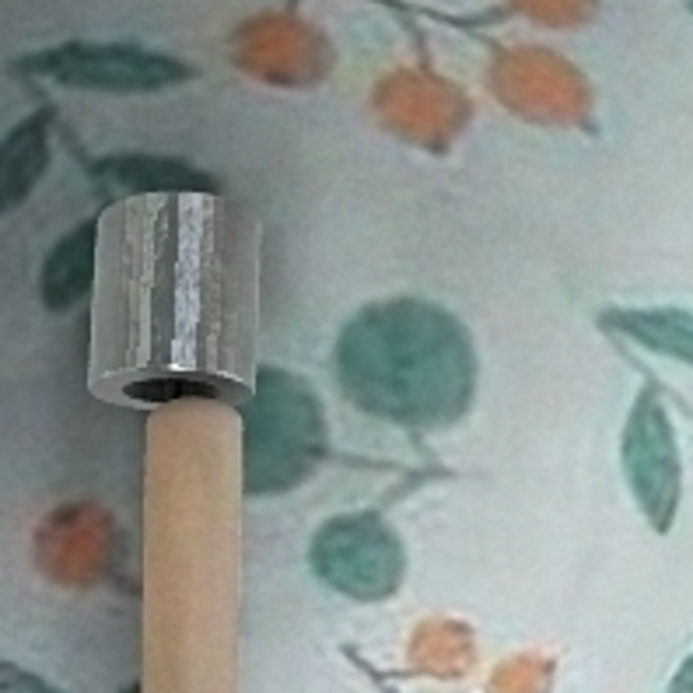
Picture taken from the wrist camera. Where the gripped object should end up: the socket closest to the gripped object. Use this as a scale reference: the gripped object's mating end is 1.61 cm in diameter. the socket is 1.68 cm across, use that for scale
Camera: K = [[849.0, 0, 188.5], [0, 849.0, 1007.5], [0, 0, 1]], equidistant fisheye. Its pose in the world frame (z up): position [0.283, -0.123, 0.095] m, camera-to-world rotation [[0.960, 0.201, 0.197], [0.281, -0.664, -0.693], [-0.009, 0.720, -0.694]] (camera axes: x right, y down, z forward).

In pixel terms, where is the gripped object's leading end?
(195, 401)
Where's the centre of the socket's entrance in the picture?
(171, 391)
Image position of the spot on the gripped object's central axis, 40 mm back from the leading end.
(190, 622)
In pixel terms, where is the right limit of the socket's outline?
(222, 393)
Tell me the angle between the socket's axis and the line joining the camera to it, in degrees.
74.0 degrees
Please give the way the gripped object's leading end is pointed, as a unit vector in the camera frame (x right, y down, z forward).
[0.02, -0.93, -0.37]
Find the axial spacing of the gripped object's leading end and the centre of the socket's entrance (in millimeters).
2 mm
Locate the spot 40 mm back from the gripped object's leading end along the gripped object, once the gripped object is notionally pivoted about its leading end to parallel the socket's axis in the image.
(186, 622)
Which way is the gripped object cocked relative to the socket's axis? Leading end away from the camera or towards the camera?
Away
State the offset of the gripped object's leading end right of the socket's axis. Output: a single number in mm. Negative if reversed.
4
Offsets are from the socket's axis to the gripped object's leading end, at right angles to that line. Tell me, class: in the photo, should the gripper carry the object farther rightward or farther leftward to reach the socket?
It should carry it farther leftward.
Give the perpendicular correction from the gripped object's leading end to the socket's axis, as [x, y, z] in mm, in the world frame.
[-3.9, -1.1, -0.2]
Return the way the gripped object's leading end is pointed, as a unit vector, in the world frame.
[-0.24, 0.88, -0.41]
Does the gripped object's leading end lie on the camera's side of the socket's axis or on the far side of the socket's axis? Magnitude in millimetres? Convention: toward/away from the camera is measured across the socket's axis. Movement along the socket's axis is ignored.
Hard to tell from this view: somewhere between 4 mm to the camera's side and 7 mm to the far side. I'd look again from closer, or from another side.
